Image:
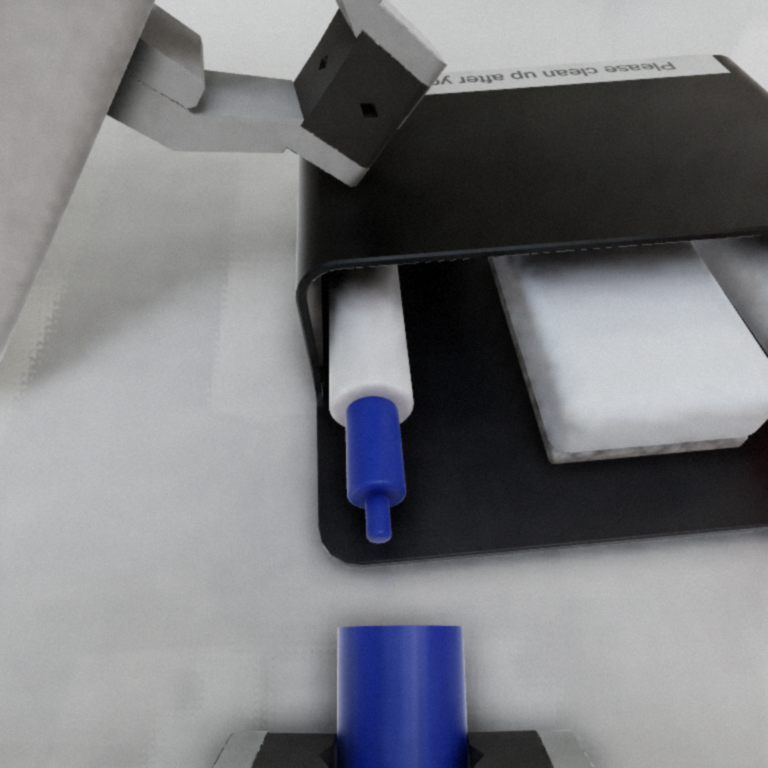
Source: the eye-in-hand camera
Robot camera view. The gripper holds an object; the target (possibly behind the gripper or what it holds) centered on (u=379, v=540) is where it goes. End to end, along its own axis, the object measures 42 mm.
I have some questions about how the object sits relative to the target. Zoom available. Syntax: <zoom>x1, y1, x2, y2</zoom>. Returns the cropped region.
<zoom>220, 338, 650, 768</zoom>
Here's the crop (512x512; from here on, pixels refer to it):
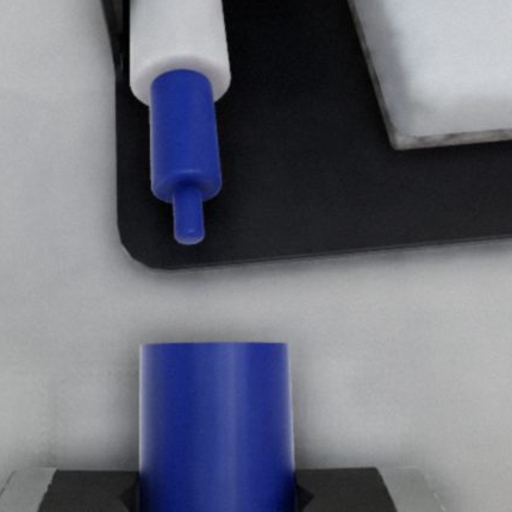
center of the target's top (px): [189, 240]
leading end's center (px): [214, 344]
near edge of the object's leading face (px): [214, 342]
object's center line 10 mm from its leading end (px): [216, 435]
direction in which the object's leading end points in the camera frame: [-0.01, -0.90, 0.43]
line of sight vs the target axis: 68.5 degrees
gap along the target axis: 15 mm
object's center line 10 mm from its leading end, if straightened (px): [222, 434]
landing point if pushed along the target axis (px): [204, 229]
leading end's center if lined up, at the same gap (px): [198, 353]

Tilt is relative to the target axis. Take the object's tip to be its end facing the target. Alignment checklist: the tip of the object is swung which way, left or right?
right

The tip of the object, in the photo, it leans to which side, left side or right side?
right

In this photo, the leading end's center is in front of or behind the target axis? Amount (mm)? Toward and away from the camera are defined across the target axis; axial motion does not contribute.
4 mm in front

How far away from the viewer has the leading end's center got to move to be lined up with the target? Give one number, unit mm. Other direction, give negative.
4

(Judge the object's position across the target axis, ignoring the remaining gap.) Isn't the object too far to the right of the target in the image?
Yes

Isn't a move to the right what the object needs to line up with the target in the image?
No

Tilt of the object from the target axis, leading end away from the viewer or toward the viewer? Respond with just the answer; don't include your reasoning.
toward

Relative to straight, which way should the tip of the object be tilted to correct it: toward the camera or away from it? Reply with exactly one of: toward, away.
away
